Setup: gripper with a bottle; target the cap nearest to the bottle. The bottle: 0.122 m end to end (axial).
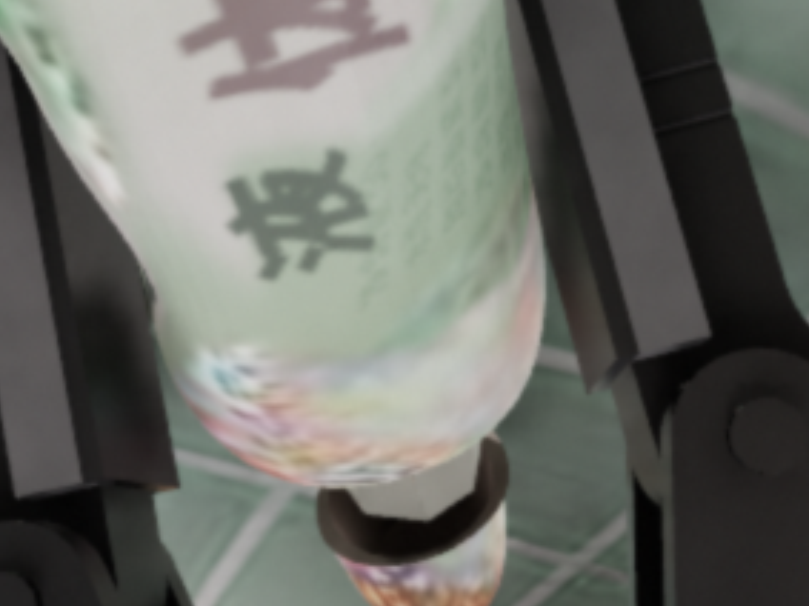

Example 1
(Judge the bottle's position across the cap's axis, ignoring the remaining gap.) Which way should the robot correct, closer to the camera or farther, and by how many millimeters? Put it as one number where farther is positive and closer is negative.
-2.4 mm
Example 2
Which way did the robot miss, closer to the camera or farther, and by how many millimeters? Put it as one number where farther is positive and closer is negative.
+2.4 mm
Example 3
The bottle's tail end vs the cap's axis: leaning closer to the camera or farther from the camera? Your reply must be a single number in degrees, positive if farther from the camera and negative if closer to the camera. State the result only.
-9
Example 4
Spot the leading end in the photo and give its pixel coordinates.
(412, 449)
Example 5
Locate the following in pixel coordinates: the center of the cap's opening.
(409, 486)
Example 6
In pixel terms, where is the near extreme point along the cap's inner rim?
(434, 551)
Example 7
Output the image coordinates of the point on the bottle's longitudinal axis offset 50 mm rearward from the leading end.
(297, 136)
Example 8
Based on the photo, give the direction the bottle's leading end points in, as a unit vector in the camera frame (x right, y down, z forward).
[0.22, 0.55, 0.81]
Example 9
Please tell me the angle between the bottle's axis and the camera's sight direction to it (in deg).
32°
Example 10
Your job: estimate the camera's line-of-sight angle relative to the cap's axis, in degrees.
39°
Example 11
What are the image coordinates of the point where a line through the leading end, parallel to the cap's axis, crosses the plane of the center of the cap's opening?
(418, 465)
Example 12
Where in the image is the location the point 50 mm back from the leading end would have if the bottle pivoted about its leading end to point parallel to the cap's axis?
(273, 80)
